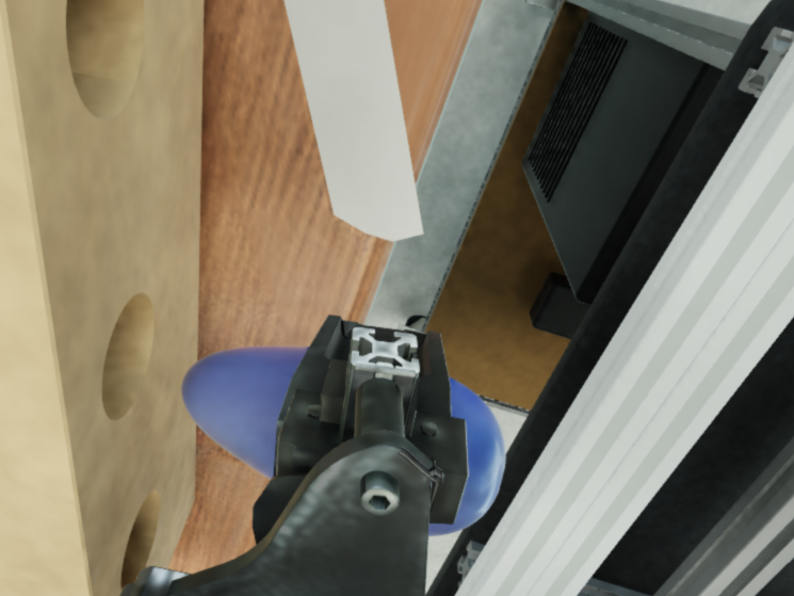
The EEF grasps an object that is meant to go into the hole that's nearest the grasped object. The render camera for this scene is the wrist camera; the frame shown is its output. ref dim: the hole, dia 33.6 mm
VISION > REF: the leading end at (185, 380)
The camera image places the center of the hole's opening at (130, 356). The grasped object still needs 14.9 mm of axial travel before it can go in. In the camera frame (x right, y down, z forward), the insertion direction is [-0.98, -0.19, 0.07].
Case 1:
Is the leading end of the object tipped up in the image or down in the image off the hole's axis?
up
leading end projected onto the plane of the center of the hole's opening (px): (130, 369)
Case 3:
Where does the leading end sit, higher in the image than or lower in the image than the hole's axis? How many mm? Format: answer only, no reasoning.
3.2 mm lower
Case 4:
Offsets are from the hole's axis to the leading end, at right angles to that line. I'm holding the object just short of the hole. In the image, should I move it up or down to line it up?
up
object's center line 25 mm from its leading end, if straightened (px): (280, 399)
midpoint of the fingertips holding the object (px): (367, 409)
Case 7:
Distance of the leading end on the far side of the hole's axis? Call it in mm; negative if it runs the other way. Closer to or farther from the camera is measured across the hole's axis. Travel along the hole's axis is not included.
2.6
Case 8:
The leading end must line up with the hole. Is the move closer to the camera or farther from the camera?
closer
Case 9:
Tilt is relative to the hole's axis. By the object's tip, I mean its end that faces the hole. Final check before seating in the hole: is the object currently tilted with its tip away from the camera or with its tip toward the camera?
It is tilted with its tip 14° away from the camera.
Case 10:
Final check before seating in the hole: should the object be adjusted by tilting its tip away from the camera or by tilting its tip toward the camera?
It should be adjusted by tilting its tip 14° toward the camera.
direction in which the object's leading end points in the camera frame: [-0.92, -0.23, 0.31]
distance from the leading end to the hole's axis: 4.1 mm
